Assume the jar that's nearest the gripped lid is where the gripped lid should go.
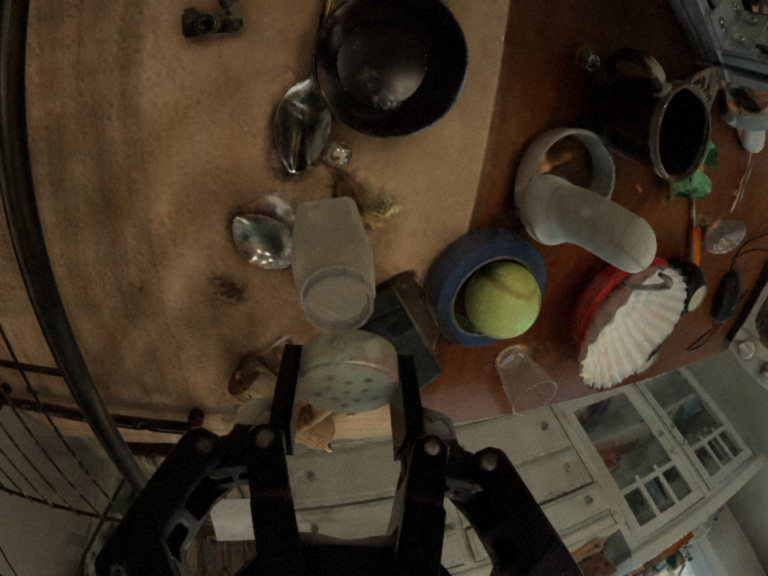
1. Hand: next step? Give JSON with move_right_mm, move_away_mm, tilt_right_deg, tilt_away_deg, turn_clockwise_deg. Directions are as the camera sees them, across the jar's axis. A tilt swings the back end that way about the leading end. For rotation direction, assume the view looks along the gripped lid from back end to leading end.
{"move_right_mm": -0.1, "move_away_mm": 0.1, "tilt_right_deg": 8, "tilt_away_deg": -9, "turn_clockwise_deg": 0}
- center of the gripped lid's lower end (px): [347, 358]
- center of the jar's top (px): [338, 307]
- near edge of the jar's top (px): [334, 276]
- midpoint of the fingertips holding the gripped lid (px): [347, 363]
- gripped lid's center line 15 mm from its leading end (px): [346, 389]
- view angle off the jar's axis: 36°
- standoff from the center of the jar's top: 37 mm
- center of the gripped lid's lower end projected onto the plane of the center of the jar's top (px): [339, 307]
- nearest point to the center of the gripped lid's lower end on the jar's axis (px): [347, 358]
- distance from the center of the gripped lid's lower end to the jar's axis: 0 mm
